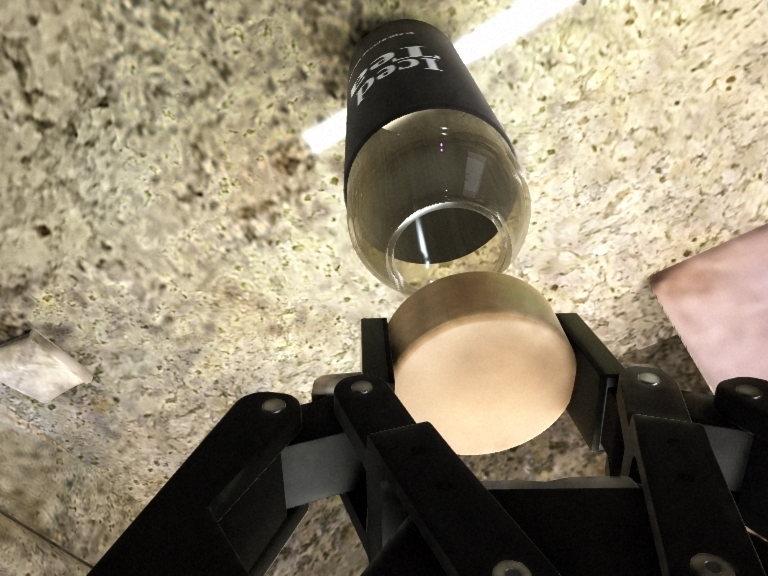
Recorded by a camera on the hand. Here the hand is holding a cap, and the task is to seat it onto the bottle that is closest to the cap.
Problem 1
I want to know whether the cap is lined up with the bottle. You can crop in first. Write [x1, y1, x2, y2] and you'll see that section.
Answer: [290, 130, 610, 450]
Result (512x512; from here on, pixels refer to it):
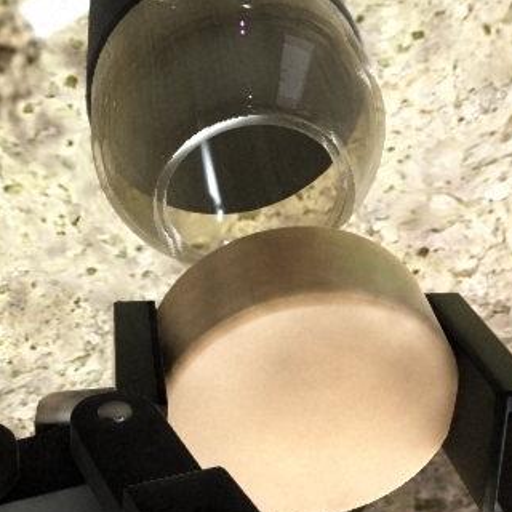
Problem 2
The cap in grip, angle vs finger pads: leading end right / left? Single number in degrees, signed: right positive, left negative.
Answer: 0
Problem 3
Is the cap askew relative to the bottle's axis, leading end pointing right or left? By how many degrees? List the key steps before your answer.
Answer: Leading end at (286, 338)
20 mm back along its center line: (306, 415)
If it were straight, that would be at (305, 417)
The difference has a component of 1.9 px right
At about 6.21 px/mm, that's 1.9 / 6.21 = 0.3 mm
Its tail end leans asin(0.3 / 20) = 1° that way, so its leading end points left
Answer: 1° left
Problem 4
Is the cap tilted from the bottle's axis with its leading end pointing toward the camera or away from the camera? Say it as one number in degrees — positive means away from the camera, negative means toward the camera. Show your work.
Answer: Leading end at (286, 338)
20 mm back along its center line: (306, 415)
If it were straight, that would be at (305, 417)
The difference has a component of 2.0 px toward the camera
At about 4.39 px/mm, that's 2.0 / 4.39 = 0.5 mm
Its tail end leans asin(0.5 / 20) = 1° that way, so its leading end points away from the camera
Answer: 1
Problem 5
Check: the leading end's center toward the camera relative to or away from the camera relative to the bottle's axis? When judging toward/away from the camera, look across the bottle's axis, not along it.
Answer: Away
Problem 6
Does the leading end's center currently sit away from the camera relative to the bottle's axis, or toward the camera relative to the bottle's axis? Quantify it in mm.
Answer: 8.6 mm away
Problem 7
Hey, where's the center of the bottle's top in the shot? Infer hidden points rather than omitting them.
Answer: (254, 206)
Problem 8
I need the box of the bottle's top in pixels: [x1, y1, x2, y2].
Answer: [154, 115, 356, 286]
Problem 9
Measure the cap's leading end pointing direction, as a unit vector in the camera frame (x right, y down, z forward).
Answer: [-0.05, -0.55, 0.84]
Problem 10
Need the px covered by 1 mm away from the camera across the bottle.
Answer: 4.1
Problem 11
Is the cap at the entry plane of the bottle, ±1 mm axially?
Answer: No
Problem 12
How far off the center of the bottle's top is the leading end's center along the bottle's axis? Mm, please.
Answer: 31.8 mm
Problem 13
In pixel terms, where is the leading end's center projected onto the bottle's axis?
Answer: (278, 302)
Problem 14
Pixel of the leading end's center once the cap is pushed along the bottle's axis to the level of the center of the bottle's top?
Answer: (261, 240)
